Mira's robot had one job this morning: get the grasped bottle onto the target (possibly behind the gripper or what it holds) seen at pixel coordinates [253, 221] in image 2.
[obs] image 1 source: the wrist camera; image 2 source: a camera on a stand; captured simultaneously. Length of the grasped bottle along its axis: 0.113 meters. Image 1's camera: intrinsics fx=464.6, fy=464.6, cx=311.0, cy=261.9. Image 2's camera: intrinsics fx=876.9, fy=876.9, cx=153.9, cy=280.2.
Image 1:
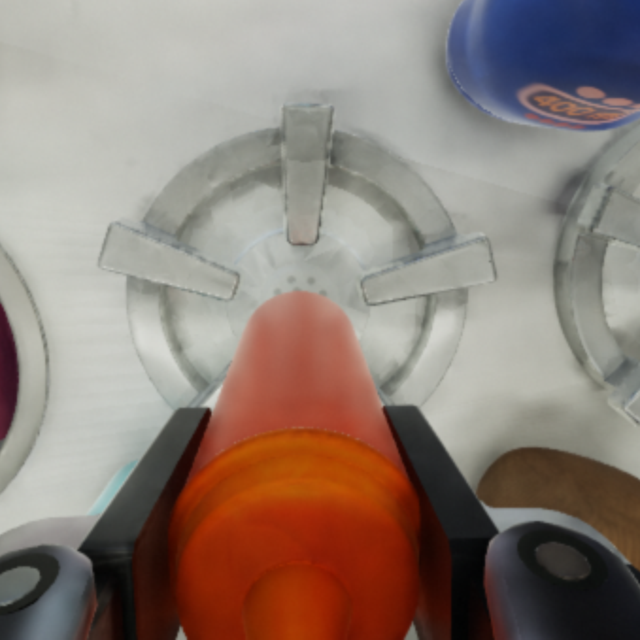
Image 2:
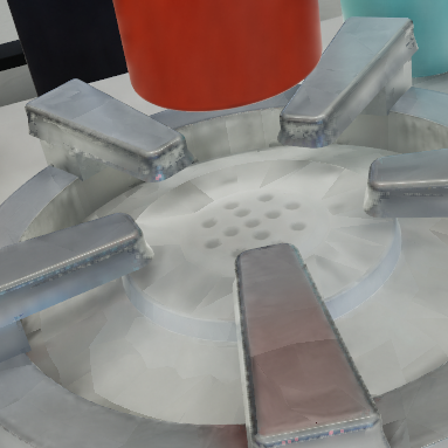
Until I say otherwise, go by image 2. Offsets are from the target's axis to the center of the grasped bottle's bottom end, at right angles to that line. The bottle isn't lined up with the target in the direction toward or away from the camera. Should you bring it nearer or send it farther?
Nearer
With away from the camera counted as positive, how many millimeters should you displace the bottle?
-5.0 mm
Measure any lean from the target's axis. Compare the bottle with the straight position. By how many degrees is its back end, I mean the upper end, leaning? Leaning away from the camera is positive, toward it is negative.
-2°
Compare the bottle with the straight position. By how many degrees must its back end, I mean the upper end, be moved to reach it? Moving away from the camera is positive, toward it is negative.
+2°
